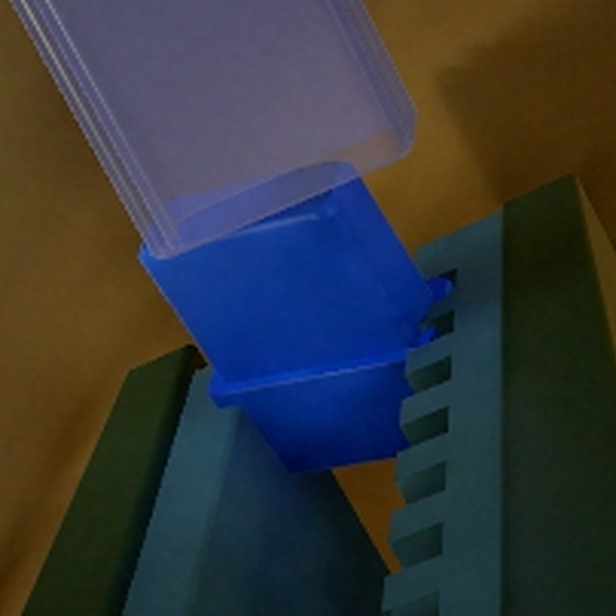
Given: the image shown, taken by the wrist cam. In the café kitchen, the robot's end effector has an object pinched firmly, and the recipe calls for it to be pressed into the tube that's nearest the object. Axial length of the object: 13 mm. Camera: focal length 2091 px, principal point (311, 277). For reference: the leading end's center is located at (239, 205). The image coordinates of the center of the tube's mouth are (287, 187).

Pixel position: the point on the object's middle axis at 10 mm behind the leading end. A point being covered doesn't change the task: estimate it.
(355, 381)
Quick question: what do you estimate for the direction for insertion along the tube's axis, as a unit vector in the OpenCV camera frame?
[-0.44, -0.84, -0.33]
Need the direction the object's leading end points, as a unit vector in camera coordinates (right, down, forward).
[-0.46, -0.71, -0.53]
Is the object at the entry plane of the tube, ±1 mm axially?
yes
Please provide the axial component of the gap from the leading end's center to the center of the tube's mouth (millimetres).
0.9 mm
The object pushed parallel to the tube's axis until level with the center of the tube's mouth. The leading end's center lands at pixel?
(229, 186)
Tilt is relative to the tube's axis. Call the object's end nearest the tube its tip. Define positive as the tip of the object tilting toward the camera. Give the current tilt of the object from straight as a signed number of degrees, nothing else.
13
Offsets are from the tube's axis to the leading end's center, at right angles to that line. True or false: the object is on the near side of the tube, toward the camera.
False
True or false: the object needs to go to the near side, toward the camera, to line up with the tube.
True
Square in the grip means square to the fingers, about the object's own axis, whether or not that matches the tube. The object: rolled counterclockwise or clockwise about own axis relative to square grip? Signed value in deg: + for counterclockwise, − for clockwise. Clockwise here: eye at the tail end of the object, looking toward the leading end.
18
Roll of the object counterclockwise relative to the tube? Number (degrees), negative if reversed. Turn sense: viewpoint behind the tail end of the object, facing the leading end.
19
